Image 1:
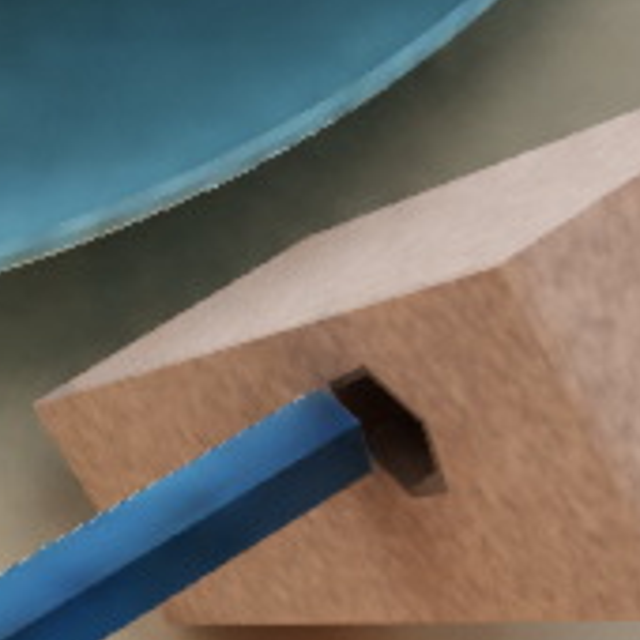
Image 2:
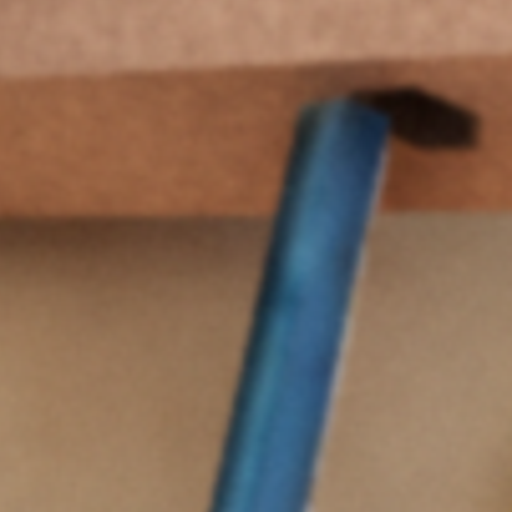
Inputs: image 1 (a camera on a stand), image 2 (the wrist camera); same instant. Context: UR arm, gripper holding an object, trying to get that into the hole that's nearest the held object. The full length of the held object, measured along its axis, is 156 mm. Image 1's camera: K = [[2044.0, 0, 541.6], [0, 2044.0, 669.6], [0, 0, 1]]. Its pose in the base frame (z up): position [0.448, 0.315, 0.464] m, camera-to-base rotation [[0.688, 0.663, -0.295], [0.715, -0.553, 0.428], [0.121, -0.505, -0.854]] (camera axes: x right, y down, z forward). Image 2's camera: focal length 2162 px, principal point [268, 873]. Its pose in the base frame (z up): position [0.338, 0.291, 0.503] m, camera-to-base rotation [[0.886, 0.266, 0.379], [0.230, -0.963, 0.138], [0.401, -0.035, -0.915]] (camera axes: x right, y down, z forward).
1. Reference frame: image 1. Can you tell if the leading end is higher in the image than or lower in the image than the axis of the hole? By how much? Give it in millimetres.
2.0 mm higher
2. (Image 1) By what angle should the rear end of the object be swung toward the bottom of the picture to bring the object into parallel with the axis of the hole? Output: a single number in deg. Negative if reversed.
2
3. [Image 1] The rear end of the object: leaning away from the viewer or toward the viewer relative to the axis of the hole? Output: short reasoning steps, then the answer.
Leading end at [338, 429]
20 mm back along its center line: [86, 581]
If it were straight, that would be at [87, 595]
The difference has a component of 6.0 px toward the viewer
At about 4.77 px/mm, that's 6.0 / 4.77 = 1.3 mm
Its rear end leans asin(1.3 / 20) = 4° that way, so its leading end points away from the viewer
Answer: Toward
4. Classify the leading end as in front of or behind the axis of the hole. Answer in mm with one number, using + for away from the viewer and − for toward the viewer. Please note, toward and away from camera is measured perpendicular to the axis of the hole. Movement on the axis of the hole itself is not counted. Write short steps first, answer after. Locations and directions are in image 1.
Image 1: leading end at [338, 429], hole at [389, 432]
Image 2: leading end at [349, 119], hole at [419, 119]
Let g be the gap along the axis, d the offset away from image 1's camera, and s the offset downward in image 1
s ≈ -2.0 mm
In image 1 it looks 2.6 mm out along the axis: 0.9 g + 0.43 d = 2.6
In image 2 it looks -5.2 mm across the axis (right is positive): -0.76 d + 0.64 s = -5.2
Solving: g = 0.4 mm, d = 5.2 mm
Answer: 5.2
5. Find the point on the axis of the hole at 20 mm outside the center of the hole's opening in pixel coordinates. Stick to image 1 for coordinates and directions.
[133, 604]
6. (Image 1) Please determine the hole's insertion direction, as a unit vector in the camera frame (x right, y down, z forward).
[0.72, -0.55, 0.43]
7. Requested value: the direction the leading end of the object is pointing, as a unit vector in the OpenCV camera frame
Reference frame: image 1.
[0.71, -0.51, 0.49]
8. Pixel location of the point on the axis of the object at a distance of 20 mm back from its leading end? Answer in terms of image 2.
[297, 356]
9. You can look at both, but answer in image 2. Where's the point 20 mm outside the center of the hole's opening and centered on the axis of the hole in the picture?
[360, 364]
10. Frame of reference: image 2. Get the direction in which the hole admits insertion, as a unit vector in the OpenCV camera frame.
[0.23, -0.96, 0.14]
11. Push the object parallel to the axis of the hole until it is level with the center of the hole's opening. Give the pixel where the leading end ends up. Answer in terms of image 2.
[350, 114]
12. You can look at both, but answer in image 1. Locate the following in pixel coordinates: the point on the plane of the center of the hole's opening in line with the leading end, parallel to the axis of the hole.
[343, 425]
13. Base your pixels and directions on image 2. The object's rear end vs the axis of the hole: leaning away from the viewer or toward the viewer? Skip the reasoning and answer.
Toward
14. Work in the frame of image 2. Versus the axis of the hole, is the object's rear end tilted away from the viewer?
No
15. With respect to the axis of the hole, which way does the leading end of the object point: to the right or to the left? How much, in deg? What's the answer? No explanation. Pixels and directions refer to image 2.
1° left
